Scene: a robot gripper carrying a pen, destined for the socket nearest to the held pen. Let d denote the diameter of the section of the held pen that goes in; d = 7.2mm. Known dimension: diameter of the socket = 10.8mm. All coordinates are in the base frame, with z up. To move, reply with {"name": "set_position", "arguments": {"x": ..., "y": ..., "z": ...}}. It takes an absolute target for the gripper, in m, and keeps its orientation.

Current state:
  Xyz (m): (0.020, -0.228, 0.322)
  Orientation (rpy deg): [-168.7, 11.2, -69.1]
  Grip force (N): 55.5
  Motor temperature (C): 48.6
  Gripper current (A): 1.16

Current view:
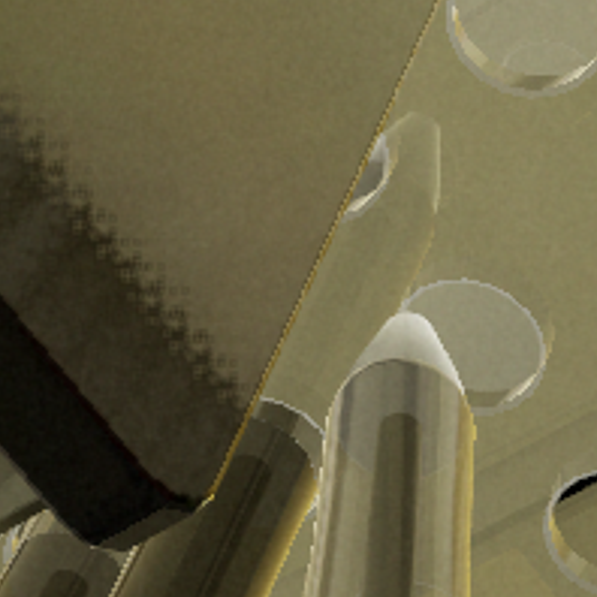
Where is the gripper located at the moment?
(0.020, -0.228, 0.322)

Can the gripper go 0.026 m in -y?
{"name": "set_position", "arguments": {"x": 0.020, "y": -0.254, "z": 0.322}}
